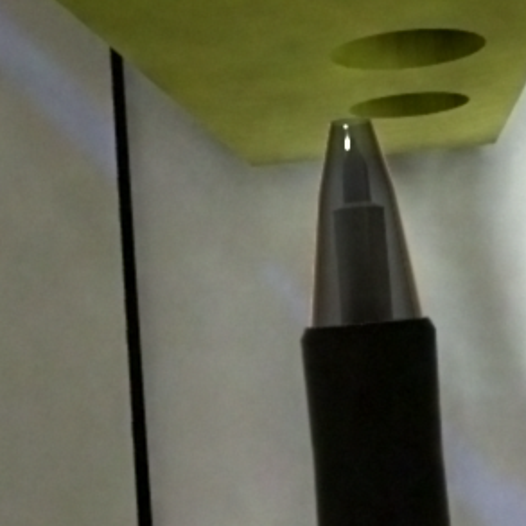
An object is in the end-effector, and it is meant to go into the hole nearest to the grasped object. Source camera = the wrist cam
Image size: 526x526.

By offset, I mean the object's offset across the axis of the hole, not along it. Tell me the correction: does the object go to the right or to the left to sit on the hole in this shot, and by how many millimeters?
To the right, 5.2 millimeters
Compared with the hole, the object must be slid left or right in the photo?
Right
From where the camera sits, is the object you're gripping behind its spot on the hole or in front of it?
Behind
